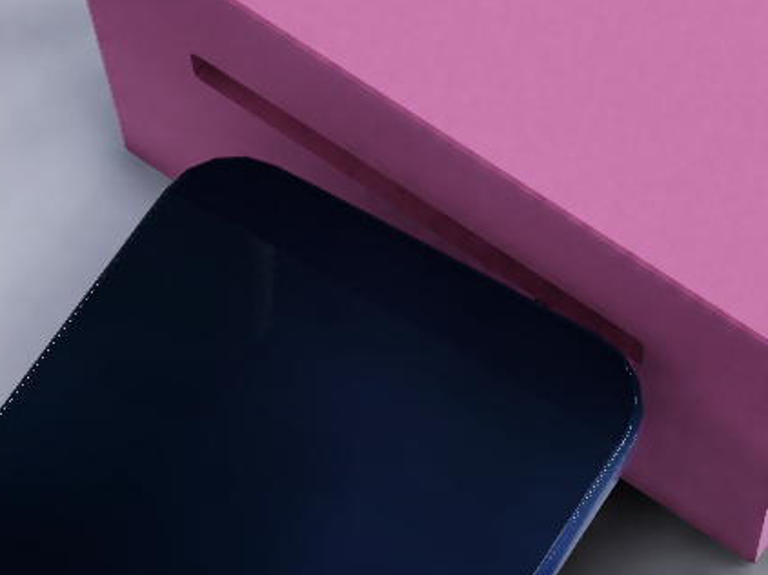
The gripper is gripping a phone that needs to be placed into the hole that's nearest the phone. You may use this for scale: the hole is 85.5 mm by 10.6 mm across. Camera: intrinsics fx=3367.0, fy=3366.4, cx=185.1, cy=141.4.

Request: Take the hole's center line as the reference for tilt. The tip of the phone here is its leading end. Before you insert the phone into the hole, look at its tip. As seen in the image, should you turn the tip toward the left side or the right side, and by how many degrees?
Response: The right side, 2 degrees

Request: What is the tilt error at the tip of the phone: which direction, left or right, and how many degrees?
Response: Left, 2°

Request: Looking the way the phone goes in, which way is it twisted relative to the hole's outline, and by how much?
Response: Counterclockwise, 4°

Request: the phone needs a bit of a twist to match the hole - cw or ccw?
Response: cw

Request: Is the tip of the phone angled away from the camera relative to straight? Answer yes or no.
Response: yes

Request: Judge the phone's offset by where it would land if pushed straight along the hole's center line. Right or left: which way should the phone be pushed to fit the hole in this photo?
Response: It should be pushed to the left.

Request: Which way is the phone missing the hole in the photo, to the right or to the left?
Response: It's missing it to the right.
